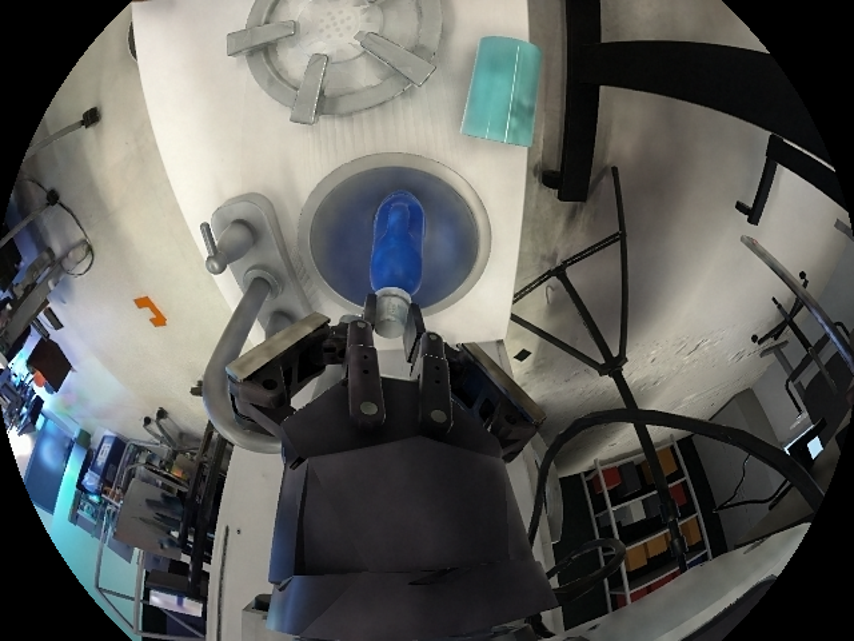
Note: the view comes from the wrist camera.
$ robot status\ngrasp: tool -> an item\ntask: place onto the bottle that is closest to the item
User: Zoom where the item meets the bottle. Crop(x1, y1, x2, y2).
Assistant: crop(340, 260, 480, 400)
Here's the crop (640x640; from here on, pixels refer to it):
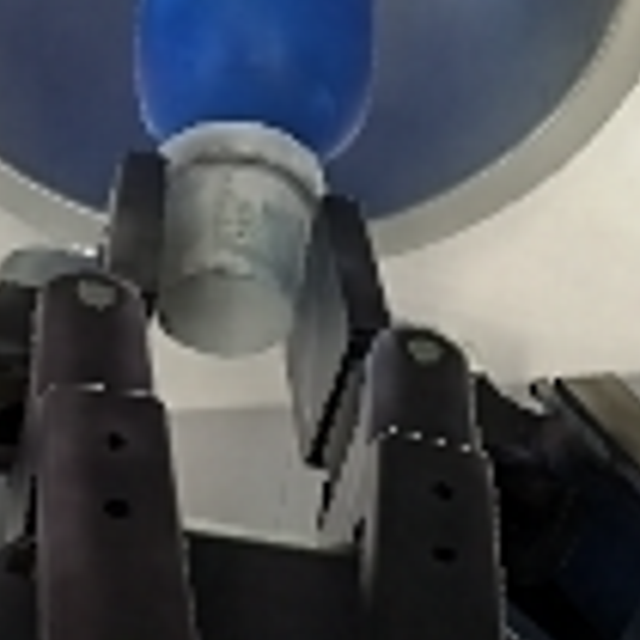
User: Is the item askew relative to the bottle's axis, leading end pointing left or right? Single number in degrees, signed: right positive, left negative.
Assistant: 2
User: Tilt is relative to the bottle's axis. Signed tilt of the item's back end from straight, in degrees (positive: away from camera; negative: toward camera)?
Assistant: +7°
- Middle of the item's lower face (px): (236, 183)
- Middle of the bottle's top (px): (253, 111)
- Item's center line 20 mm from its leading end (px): (226, 291)
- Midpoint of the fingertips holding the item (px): (225, 237)
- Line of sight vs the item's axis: 47 degrees
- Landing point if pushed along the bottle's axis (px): (240, 111)
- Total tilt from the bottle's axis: 7 degrees
